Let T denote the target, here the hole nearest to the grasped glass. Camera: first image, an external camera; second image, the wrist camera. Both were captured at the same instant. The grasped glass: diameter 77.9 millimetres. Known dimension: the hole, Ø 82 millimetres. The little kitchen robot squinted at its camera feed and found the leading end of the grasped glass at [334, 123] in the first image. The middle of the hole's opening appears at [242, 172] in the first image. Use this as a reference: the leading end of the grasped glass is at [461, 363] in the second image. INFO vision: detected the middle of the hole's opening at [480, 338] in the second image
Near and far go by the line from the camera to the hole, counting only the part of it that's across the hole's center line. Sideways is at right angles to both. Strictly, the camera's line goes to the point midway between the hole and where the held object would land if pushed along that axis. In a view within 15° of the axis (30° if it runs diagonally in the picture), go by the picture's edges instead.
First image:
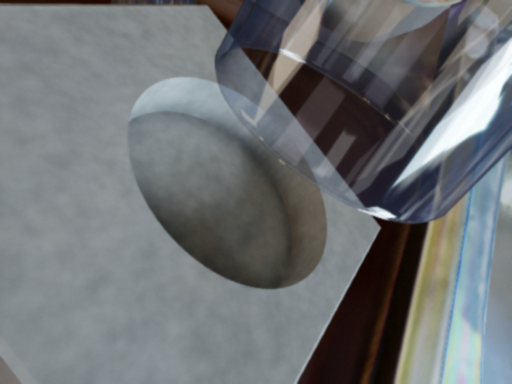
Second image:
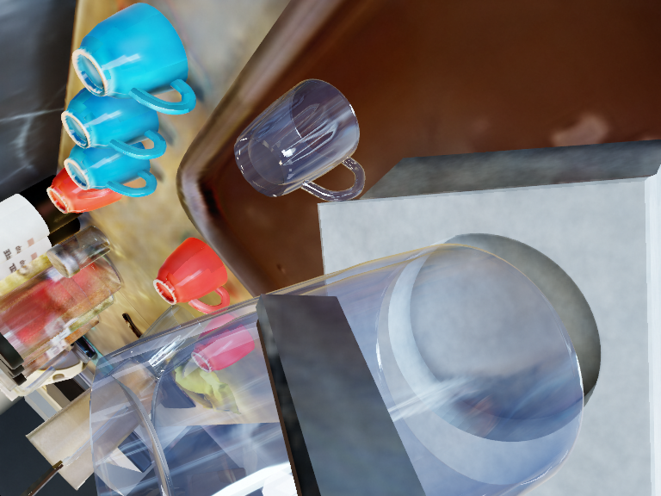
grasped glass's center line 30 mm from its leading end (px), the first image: [403, 29]
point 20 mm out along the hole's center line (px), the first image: [280, 139]
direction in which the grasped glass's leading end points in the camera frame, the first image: [-0.46, 0.68, 0.57]
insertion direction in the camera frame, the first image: [-0.62, 0.49, 0.62]
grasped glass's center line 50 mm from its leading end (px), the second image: [342, 413]
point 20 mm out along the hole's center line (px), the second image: [461, 354]
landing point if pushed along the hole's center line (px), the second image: [497, 332]
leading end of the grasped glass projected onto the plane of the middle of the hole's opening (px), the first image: [258, 184]
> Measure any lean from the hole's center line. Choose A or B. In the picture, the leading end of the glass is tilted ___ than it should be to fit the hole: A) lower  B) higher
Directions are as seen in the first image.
A
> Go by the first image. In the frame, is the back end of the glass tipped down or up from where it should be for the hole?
up
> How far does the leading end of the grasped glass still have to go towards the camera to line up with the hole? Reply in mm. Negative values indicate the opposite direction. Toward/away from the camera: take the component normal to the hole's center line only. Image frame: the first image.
2.7
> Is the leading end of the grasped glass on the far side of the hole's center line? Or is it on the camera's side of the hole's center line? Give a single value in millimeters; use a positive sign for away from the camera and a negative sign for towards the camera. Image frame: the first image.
2.7
